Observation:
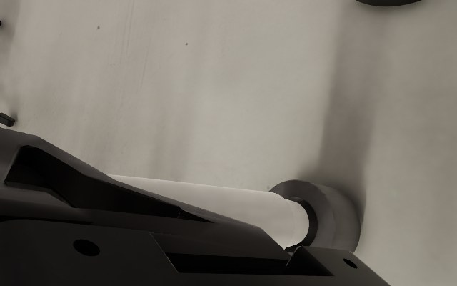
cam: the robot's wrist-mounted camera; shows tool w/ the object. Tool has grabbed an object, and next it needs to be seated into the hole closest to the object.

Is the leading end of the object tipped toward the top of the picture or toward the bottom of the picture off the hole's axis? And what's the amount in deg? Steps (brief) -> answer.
Leading end at [290, 222]
30 mm back along its center line: [260, 223]
If it were straight, that would be at [260, 219]
The difference has a component of 3.4 px toward the bottom of the picture
At about 2.05 px/mm, that's 3.4 / 2.05 = 1.7 mm
Its back end leans asin(1.7 / 30) = 3° that way, so its leading end points toward the top of the picture
Answer: Up, 3 degrees
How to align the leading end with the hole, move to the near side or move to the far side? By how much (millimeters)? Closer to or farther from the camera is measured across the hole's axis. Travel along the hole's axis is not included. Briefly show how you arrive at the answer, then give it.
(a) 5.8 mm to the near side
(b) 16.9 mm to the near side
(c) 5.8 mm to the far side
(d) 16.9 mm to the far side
Leading end at [290, 222], hole at [292, 224]
Gap along the axis ≈ 13.5 mm
Pushed straight in, it lands at [301, 224]
Its miss has a component of 9.0 px to the near side
Scale that way ≈ 1.55 px/mm
Offset = 9.0 / 1.55 = 5.8 mm
Answer: c
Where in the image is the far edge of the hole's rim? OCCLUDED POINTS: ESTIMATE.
[269, 222]
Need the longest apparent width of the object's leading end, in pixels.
45 px
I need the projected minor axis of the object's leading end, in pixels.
39 px
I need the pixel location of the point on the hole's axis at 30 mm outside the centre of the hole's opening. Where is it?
[264, 221]
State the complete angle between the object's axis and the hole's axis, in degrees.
3 degrees
